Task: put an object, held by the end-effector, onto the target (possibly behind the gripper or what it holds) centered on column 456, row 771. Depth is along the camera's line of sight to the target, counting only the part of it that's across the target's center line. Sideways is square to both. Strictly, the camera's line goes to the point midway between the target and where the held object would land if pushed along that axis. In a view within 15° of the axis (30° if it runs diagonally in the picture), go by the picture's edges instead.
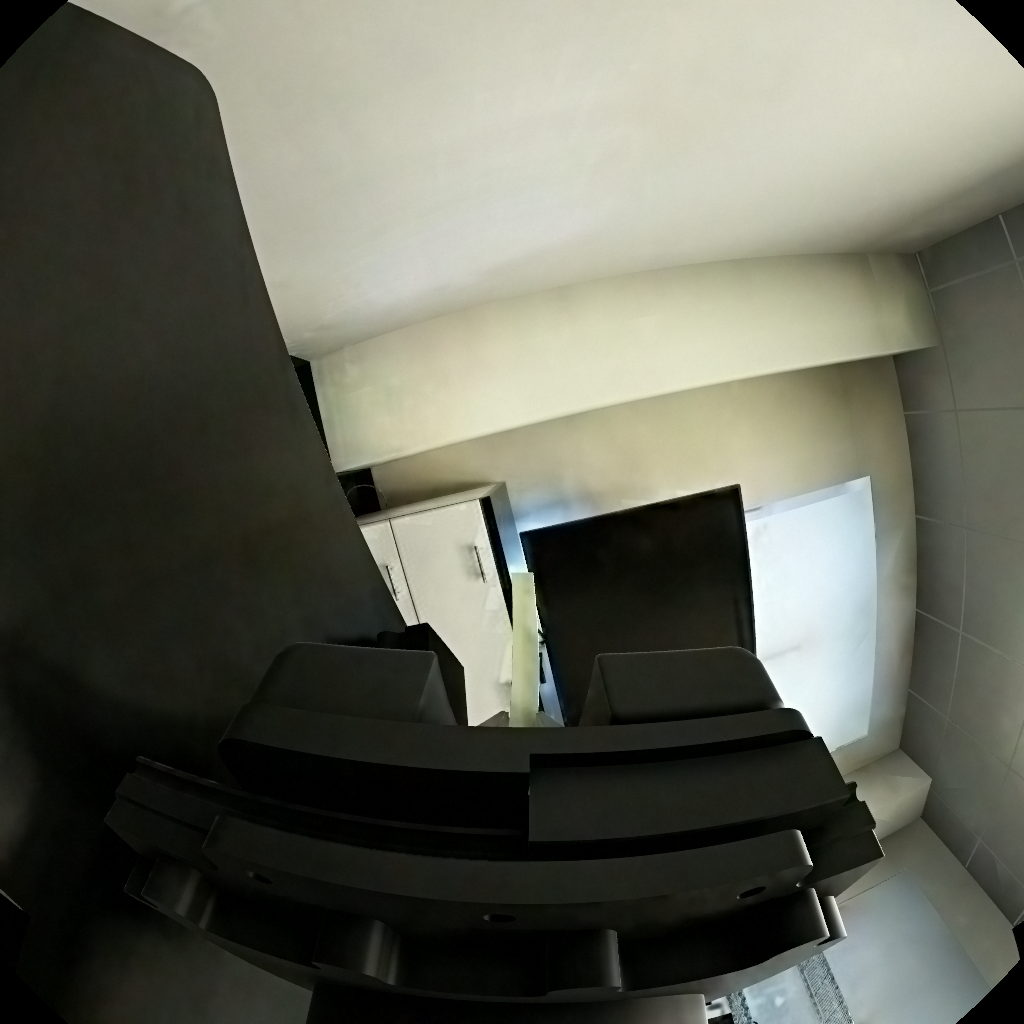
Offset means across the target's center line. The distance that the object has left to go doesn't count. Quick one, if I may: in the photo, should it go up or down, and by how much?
Down, 28 mm
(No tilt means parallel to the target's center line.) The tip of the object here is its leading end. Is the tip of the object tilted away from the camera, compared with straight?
No
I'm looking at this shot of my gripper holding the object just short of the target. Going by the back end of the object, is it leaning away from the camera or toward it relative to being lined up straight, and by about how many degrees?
Away from the camera, 9°
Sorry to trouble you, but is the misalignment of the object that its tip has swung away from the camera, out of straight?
No
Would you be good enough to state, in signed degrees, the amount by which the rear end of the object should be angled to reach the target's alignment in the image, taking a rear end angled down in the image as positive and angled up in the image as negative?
-11°
